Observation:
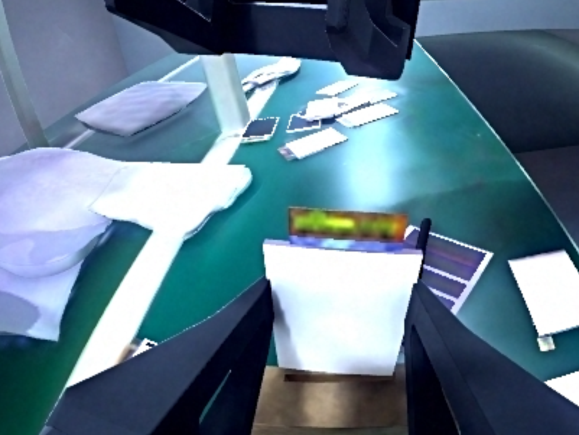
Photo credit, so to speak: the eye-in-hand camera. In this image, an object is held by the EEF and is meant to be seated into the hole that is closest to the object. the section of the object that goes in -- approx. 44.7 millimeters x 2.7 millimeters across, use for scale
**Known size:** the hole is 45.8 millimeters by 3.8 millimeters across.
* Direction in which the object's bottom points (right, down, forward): [-0.05, 0.90, 0.44]
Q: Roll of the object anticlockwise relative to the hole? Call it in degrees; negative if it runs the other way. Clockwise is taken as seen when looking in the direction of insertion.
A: 0
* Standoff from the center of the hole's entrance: 0.0065 m
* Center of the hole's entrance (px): [338, 378]
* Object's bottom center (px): [335, 370]
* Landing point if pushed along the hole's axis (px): [338, 377]
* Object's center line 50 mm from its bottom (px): [342, 283]
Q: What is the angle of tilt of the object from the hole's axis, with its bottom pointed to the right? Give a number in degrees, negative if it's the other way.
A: -12
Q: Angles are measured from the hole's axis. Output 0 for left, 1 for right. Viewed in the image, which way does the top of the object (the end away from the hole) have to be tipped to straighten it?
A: 0
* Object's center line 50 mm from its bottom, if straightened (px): [307, 290]
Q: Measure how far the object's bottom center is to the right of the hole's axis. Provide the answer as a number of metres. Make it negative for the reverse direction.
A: 0.0000
